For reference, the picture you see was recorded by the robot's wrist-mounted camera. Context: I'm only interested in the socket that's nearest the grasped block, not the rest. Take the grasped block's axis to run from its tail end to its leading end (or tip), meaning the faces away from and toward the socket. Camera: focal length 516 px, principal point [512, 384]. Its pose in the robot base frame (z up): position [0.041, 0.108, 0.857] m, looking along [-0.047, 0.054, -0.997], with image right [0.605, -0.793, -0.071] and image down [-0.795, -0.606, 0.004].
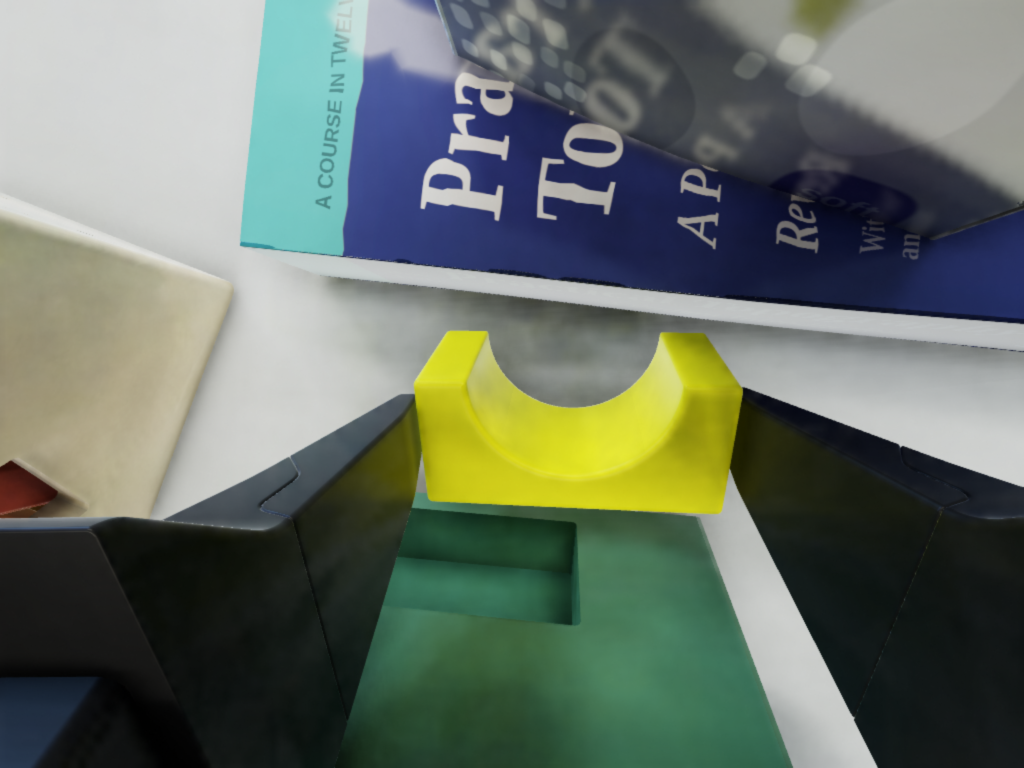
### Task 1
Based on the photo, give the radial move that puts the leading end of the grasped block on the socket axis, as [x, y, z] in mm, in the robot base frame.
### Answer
[-18.5, 20.7, 9.4]
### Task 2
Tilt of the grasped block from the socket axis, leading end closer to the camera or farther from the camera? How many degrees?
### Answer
Farther, 1°
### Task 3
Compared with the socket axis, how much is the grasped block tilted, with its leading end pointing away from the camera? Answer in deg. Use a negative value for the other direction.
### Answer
1
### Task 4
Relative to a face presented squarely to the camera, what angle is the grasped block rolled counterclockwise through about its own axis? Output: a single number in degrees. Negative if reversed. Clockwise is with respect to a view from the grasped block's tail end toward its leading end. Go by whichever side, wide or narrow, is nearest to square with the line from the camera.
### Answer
0
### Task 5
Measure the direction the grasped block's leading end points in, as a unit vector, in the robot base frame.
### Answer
[-0.72, -0.55, -0.42]
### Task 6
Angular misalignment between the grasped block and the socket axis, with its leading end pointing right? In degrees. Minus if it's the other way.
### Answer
4
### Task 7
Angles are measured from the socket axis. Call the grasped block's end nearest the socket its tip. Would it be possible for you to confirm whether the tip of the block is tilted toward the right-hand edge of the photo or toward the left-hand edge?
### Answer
It is tilted toward the right-hand edge.
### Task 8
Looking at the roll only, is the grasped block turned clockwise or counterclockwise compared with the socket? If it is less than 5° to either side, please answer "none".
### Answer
none
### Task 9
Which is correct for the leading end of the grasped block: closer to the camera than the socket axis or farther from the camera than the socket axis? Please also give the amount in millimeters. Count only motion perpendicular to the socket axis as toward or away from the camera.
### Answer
Farther, 8.1 mm
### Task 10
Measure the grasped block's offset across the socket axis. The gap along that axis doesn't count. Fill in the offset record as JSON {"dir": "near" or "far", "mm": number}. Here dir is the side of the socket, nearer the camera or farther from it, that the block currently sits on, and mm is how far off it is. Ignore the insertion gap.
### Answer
{"dir": "far", "mm": 8.1}
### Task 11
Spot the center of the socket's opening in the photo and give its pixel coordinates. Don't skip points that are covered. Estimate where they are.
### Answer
[444, 555]
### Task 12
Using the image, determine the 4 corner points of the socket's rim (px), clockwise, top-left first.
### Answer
[341, 501], [576, 522], [580, 626], [280, 595]
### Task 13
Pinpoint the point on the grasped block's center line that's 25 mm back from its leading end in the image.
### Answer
[572, 368]
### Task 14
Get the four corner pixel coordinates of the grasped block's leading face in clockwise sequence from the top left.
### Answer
[455, 432], [691, 439], [722, 517], [426, 504]
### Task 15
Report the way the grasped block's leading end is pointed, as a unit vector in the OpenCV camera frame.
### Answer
[0.03, 0.91, 0.42]
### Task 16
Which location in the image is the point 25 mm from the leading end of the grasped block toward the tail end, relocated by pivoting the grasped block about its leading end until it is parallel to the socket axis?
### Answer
[580, 368]
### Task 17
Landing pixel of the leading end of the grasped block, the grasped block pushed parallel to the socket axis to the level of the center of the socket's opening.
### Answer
[563, 536]
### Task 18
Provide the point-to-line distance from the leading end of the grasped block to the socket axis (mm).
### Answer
29.4 mm
